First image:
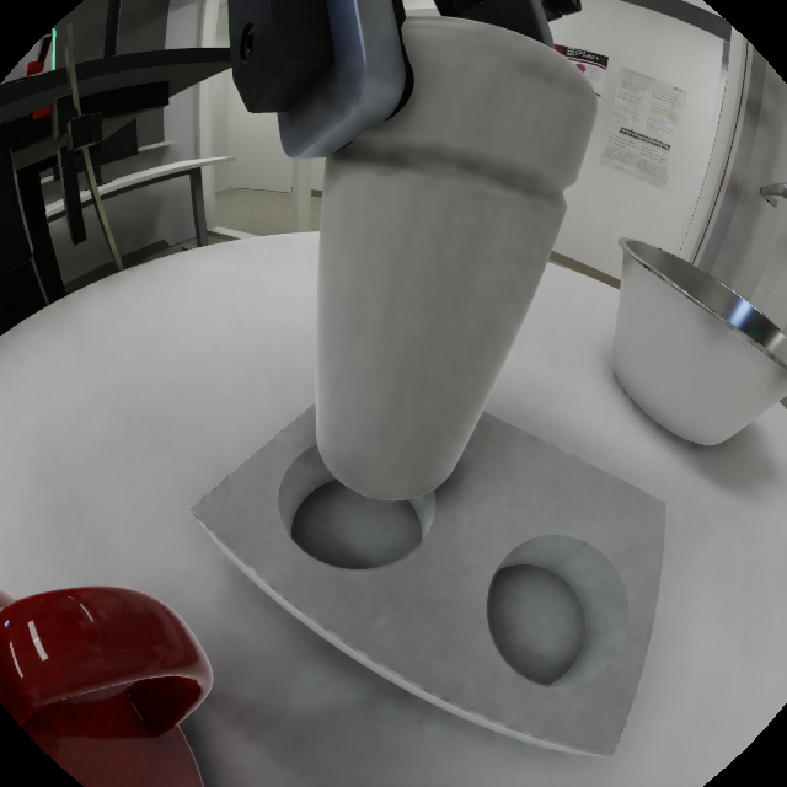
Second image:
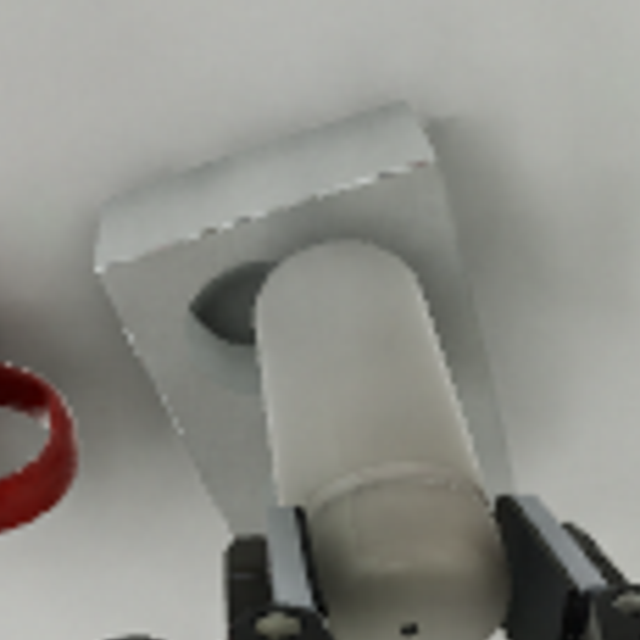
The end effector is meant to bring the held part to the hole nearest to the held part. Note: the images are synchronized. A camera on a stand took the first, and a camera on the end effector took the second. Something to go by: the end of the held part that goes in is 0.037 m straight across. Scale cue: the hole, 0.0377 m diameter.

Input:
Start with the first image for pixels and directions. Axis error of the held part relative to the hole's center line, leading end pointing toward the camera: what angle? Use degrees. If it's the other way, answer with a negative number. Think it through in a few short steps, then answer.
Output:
If it were straight, the held part would be seen about 40° from end-on
It's seen about 38° from end-on
Its rear end leans 40 - 38 = 2° toward the camera, so its leading end points away from the camera
Answer: -2
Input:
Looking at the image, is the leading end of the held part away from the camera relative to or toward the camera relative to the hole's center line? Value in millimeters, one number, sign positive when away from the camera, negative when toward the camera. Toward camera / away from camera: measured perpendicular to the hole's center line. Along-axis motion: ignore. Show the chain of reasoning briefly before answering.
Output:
The first image: leading end at (387, 442), hole at (357, 494)
The second image: leading end at (336, 304), hole at (267, 331)
Let g be the gap along the axis, d the offset away from the first image's camera, and s the offset to the right in the first image
s ≈ 6.6 mm
In the first image it looks 13.9 mm out along the axis: 0.52 g + 0.85 d - 0.07 s = 13.9
In the second image it looks -4.0 mm out along the axis: 0.57 g - 0.56 d + 0.59 s = -4.0
Solving: g = 1.7 mm, d = 15.8 mm
Answer: 15.8
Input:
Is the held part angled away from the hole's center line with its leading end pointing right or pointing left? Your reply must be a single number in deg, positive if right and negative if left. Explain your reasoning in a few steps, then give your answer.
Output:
Leading end at (387, 442)
50 mm back along its center line: (428, 260)
If it were straight, that would be at (410, 253)
The difference has a component of 17.6 px right
At about 5.81 px/mm, that's 17.6 / 5.81 = 3.0 mm
Its rear end leans asin(3.0 / 50) = 3° that way, so its leading end points left
Answer: -3
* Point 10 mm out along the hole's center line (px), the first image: (357, 470)
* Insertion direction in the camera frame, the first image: [-0.09, 0.74, 0.67]
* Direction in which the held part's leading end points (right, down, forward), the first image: [-0.15, 0.71, 0.69]
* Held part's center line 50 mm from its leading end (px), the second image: (374, 468)
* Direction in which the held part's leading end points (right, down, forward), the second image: [-0.06, -0.71, 0.70]
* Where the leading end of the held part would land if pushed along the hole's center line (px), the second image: (335, 300)
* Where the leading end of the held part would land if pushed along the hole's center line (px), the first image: (387, 446)
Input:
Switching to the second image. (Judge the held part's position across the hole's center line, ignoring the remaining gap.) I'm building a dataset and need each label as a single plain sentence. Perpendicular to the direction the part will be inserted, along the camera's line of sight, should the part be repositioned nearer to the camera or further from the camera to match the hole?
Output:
It should be repositioned further from the camera.
